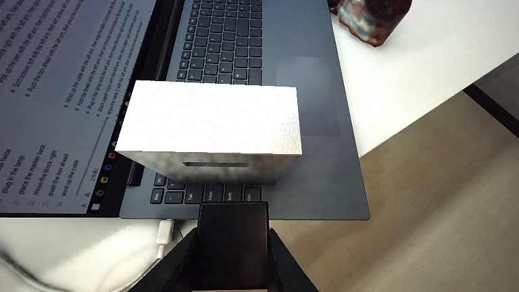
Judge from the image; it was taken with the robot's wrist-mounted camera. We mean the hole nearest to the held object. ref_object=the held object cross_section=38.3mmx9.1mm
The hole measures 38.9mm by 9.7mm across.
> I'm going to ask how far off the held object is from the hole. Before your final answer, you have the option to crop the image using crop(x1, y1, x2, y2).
crop(130, 82, 340, 292)
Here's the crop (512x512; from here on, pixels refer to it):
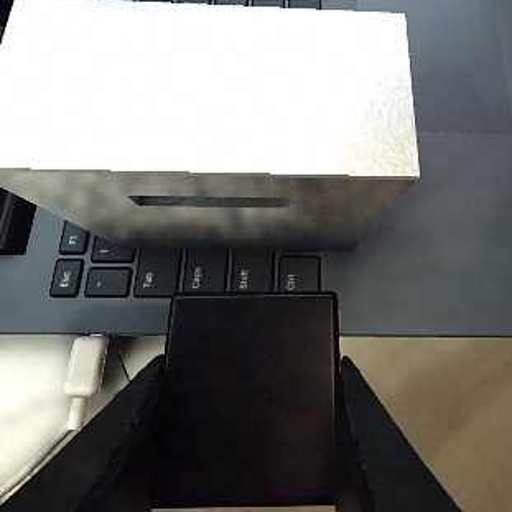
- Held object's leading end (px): [256, 293]
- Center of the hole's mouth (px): [212, 202]
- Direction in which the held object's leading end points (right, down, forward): [-0.01, -0.91, 0.41]
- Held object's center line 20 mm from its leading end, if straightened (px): [252, 388]
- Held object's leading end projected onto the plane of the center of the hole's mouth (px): [260, 203]

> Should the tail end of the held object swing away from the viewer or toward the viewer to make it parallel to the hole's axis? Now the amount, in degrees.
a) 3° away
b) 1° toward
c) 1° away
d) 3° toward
a

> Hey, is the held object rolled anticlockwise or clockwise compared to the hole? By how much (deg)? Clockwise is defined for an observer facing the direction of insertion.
2° anticlockwise

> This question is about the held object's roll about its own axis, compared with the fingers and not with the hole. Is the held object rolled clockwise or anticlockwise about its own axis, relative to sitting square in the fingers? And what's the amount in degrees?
1° anticlockwise
